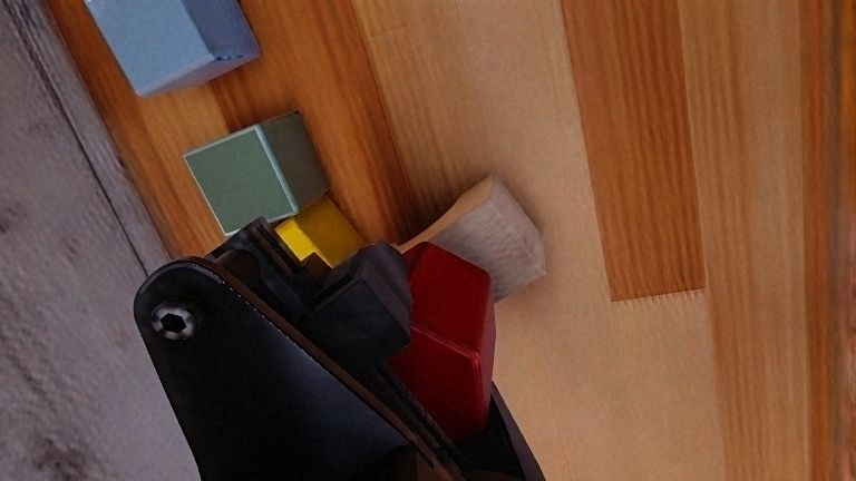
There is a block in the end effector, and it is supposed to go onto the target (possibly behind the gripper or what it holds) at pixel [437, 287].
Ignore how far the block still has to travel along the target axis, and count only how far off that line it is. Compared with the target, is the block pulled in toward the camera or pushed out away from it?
Pushed out
